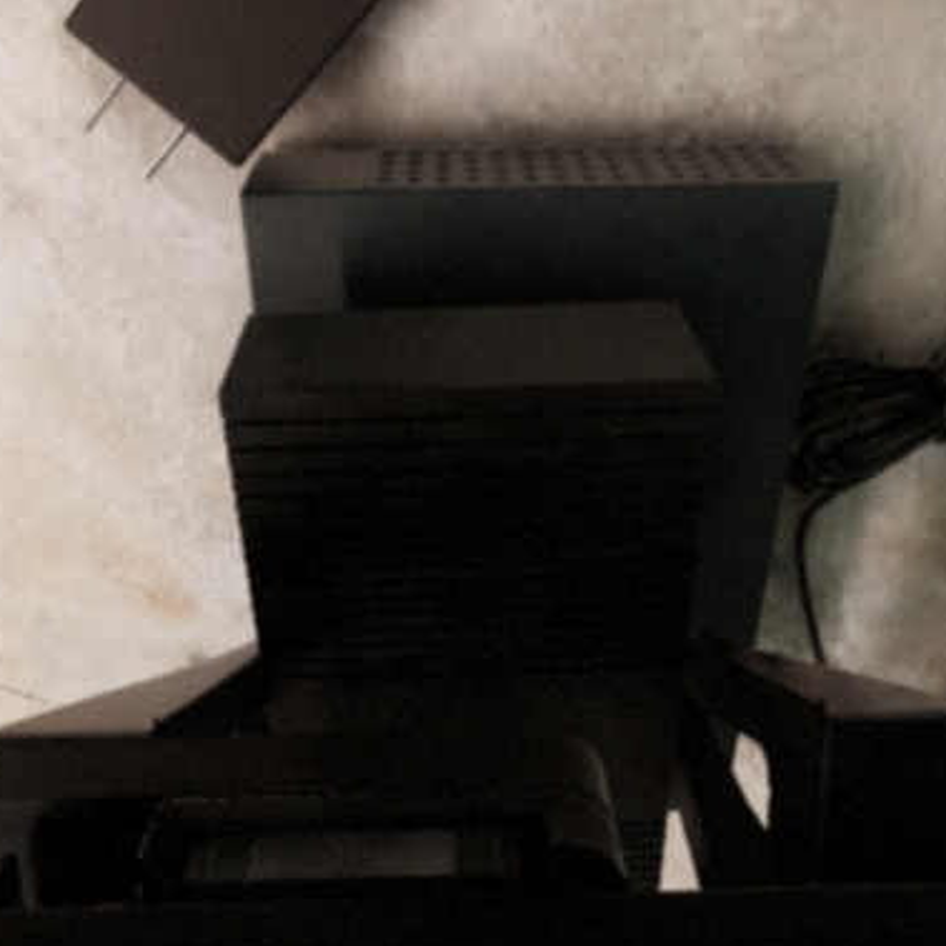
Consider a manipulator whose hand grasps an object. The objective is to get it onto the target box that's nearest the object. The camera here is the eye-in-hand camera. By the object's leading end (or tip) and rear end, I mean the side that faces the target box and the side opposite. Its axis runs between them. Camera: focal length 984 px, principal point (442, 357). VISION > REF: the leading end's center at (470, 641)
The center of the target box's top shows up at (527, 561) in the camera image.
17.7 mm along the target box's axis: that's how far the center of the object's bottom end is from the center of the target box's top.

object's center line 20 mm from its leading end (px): (474, 725)
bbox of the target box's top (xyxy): [236, 183, 844, 820]
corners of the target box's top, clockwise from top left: (236, 192), (844, 183), (726, 814), (310, 820)
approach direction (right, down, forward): [-0.01, -0.47, 0.88]
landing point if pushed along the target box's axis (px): (467, 579)
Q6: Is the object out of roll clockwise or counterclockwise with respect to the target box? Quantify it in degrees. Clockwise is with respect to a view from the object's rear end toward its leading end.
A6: counterclockwise, 1 degree
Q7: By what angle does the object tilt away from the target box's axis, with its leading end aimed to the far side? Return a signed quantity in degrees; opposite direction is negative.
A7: +1
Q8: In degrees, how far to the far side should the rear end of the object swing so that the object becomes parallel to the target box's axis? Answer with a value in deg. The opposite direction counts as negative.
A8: +1
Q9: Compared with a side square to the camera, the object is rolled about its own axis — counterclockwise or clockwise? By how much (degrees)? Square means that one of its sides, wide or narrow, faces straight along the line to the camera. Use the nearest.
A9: clockwise, 1 degree
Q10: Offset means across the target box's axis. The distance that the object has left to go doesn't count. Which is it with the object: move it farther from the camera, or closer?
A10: Move it closer to the camera, 4 mm.
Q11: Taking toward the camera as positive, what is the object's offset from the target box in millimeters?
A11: -4 mm
